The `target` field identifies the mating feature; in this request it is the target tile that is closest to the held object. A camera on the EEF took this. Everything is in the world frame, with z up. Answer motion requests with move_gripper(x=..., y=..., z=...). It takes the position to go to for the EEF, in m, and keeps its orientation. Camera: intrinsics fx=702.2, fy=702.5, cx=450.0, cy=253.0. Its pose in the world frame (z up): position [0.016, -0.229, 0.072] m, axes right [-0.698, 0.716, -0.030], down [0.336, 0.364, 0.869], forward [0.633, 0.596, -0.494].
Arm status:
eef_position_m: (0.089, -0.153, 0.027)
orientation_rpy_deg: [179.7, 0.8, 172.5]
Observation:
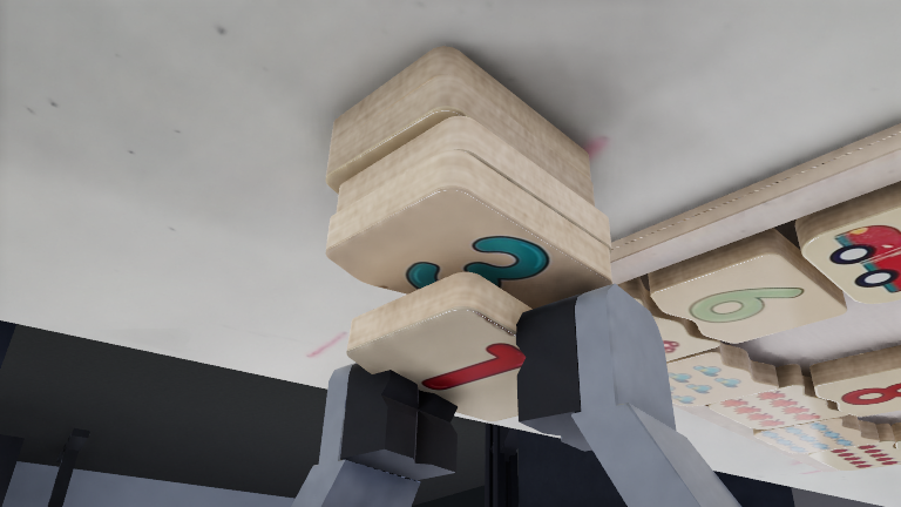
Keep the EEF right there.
move_gripper(x=0.089, y=-0.153, z=0.027)
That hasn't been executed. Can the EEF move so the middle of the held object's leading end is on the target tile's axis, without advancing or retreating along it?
move_gripper(x=0.078, y=-0.166, z=0.027)
